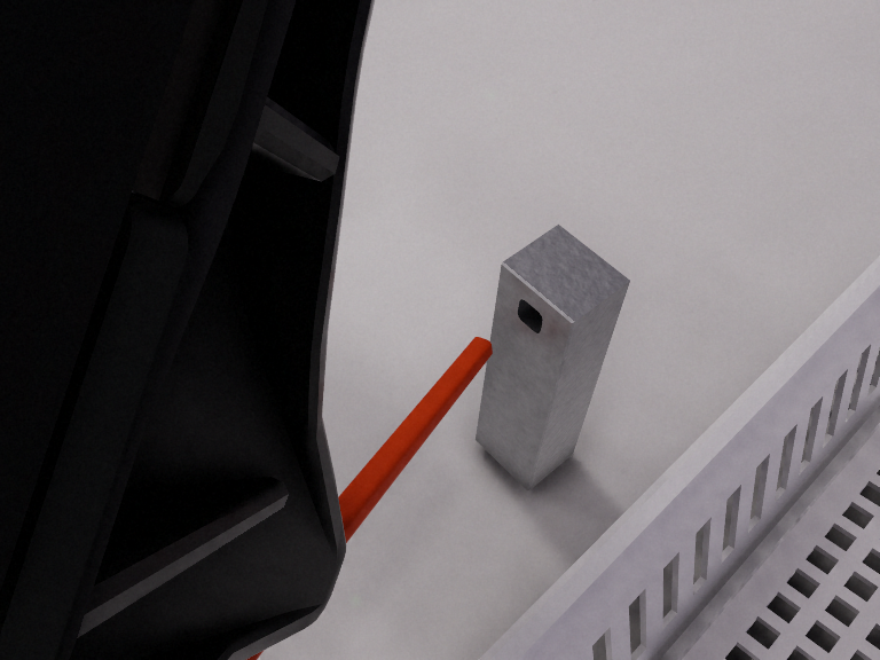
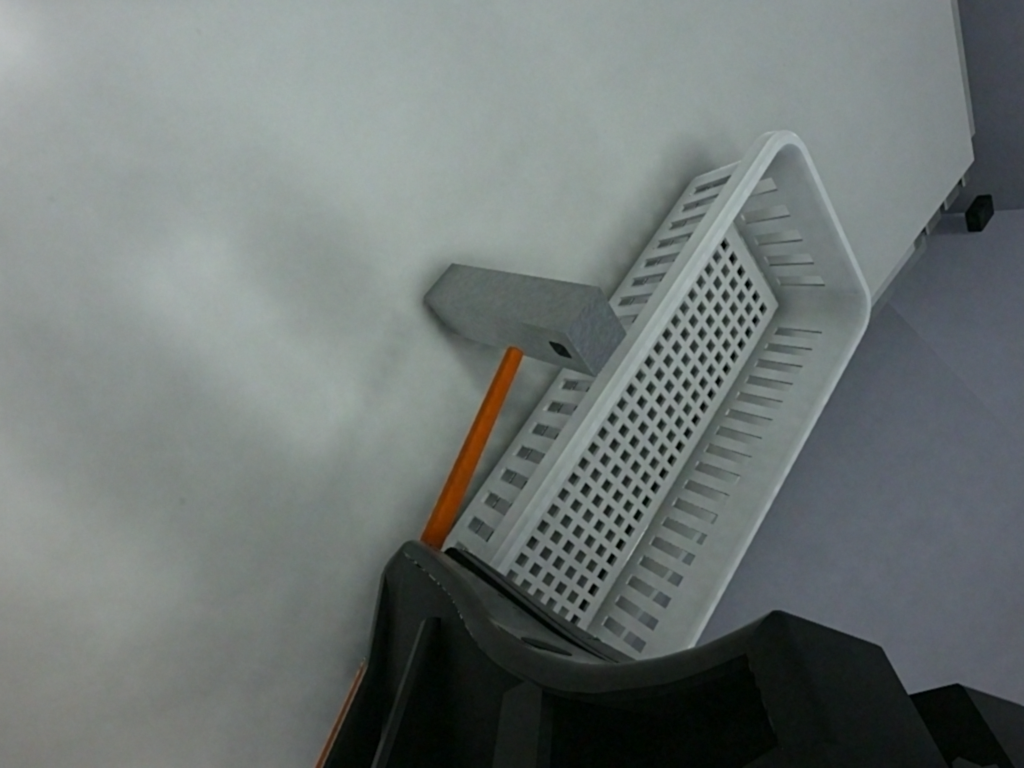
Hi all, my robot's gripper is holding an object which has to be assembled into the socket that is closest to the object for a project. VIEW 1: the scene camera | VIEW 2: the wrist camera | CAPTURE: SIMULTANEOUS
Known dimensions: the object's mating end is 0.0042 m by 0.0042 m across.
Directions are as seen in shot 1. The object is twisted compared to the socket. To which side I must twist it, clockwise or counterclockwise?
Clockwise

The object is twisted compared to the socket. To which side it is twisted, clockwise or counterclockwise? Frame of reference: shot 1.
Counterclockwise

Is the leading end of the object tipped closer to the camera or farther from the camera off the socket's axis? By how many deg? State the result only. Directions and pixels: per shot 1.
farther, 10 degrees

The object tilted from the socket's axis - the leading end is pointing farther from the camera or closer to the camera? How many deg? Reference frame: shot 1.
farther, 10 degrees

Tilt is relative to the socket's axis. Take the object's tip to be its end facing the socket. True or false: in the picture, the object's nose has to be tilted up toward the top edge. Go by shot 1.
False

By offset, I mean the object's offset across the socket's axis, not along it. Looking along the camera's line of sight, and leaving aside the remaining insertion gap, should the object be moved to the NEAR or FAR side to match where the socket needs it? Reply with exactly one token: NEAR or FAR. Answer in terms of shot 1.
NEAR

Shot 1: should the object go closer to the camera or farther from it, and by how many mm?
closer to the camera, 9.8 mm
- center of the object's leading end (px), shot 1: x=484, y=344
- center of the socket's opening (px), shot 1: x=529, y=316
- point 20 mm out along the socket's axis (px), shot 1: x=450, y=373
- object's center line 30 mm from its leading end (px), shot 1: x=396, y=452
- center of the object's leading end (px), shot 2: x=516, y=349
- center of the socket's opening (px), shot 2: x=560, y=349
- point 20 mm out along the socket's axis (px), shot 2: x=515, y=409
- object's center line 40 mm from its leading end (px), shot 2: x=454, y=490
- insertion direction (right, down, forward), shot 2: [0.59, -0.77, 0.27]
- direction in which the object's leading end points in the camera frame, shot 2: [0.40, -0.91, 0.13]
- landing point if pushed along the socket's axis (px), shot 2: x=529, y=332
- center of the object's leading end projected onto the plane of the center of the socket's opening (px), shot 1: x=507, y=328
